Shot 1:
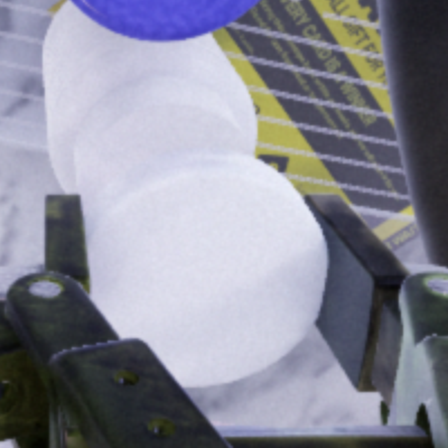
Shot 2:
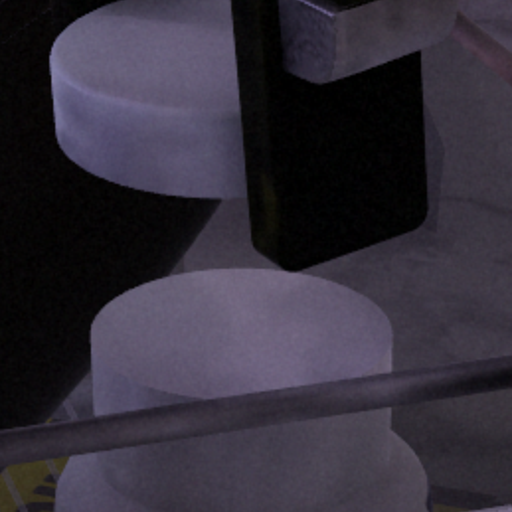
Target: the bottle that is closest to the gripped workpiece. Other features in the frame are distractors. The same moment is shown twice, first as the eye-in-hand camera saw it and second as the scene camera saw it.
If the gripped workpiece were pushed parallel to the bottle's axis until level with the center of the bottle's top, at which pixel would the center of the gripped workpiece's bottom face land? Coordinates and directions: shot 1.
[168, 185]
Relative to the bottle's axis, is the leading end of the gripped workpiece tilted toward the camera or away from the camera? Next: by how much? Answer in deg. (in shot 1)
away, 2°
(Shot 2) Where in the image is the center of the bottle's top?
[241, 330]
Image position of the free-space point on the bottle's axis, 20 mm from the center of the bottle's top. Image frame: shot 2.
[240, 192]
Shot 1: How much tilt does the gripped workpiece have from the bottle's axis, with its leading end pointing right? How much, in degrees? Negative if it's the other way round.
0
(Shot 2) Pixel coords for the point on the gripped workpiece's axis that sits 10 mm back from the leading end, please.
[234, 52]
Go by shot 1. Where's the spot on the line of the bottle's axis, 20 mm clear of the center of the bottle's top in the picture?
[183, 232]
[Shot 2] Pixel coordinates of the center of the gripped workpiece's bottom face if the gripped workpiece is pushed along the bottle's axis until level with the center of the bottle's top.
[238, 330]
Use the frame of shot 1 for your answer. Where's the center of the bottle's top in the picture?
[168, 186]
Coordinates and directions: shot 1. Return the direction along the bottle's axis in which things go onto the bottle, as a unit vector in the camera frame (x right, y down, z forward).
[-0.03, -0.46, 0.89]
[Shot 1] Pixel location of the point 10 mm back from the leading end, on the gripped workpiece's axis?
[202, 284]
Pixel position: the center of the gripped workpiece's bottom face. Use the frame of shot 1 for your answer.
[192, 256]
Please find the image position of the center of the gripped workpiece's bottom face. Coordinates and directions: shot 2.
[237, 124]
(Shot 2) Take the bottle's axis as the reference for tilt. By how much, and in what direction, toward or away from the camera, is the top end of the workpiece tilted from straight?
2° toward the camera
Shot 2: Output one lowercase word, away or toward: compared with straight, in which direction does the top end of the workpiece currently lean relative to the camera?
toward
